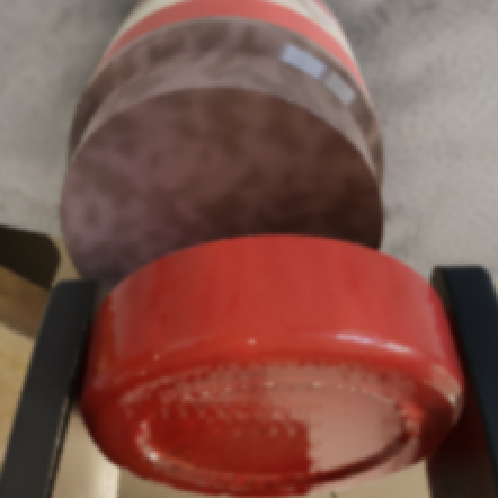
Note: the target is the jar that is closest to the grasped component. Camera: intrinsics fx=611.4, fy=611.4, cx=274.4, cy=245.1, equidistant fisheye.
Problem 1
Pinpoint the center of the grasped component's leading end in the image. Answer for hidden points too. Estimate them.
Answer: (270, 350)

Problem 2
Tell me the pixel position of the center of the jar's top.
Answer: (220, 238)

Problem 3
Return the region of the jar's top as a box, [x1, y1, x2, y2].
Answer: [59, 88, 384, 346]

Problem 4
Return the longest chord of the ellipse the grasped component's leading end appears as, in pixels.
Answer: 353

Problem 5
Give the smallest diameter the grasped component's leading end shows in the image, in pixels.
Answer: 187

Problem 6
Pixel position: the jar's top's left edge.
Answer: (59, 234)

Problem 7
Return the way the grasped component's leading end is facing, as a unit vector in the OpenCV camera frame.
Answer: [-0.04, -0.76, 0.65]

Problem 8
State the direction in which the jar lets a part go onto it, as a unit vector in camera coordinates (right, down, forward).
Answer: [-0.02, -0.63, 0.77]

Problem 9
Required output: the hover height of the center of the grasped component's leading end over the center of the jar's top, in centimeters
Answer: 0.77

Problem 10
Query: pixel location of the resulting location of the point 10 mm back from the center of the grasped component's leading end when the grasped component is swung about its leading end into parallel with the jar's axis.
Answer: (271, 416)

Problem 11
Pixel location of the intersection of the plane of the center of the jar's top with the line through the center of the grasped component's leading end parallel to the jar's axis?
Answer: (269, 307)

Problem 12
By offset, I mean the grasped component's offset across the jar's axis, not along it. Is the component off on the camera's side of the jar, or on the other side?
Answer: the other side

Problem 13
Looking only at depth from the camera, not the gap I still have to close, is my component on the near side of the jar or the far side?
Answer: It's on the far side.

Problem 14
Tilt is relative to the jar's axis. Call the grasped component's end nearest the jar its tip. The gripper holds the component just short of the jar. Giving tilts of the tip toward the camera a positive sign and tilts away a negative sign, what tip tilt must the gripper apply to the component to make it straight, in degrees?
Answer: -10°

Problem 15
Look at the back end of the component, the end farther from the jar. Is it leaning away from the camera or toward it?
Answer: Away

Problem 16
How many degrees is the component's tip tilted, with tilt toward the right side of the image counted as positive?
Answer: -2°
